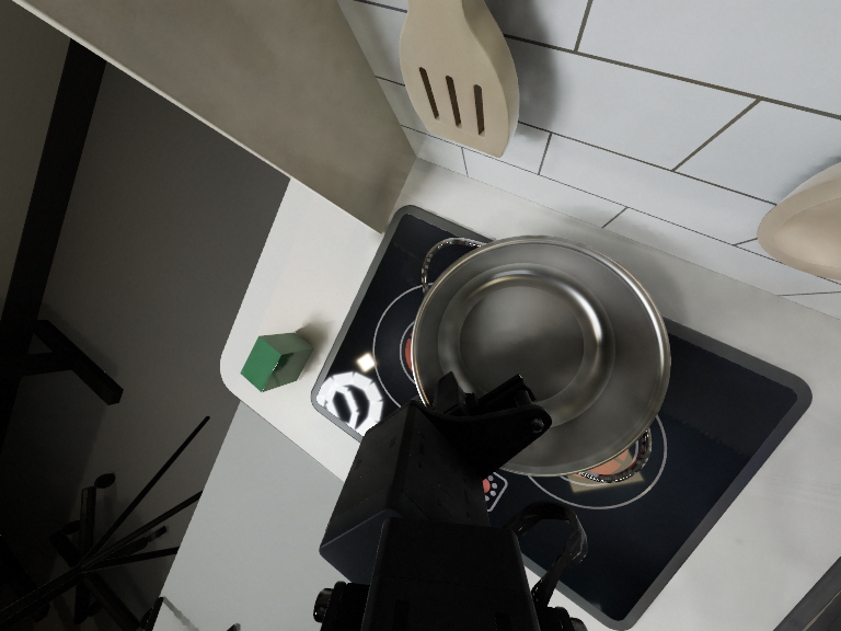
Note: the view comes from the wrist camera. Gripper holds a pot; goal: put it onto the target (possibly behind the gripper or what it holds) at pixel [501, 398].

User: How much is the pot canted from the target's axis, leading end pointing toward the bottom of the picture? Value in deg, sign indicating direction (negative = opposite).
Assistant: 1
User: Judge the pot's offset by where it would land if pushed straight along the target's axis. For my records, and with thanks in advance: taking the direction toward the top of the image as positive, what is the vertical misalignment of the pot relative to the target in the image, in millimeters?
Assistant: +39 mm
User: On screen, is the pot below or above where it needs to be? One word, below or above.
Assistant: above
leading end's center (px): (517, 344)
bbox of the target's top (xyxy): [314, 210, 803, 625]
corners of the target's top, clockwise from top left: (404, 210), (803, 393), (620, 625), (314, 400)
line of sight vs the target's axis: 17 deg
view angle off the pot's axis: 7 deg
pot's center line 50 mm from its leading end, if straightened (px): (523, 356)
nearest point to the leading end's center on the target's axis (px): (501, 399)
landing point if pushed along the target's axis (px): (517, 344)
